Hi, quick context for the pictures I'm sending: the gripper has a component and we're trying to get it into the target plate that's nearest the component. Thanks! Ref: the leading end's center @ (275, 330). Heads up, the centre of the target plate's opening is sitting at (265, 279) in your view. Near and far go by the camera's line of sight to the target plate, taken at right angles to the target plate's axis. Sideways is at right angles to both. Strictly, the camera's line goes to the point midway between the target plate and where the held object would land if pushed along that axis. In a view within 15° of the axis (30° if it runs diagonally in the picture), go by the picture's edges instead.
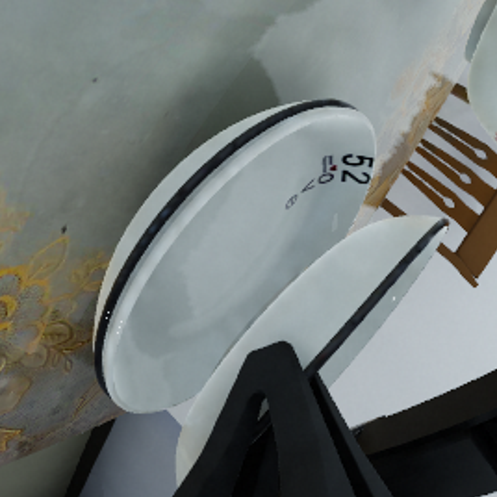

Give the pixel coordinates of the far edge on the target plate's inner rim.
(292, 309)

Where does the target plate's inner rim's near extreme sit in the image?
(200, 207)

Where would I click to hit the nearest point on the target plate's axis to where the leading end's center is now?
(293, 303)

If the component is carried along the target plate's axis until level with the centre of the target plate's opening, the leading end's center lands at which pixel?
(248, 306)

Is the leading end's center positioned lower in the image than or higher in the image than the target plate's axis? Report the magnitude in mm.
lower, 15.6 mm

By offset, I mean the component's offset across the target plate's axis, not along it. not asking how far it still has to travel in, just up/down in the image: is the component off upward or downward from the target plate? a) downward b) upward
a

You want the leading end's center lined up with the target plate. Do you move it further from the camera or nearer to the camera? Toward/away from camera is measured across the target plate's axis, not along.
nearer

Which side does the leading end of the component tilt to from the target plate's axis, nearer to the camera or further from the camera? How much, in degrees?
nearer, 0.4 degrees
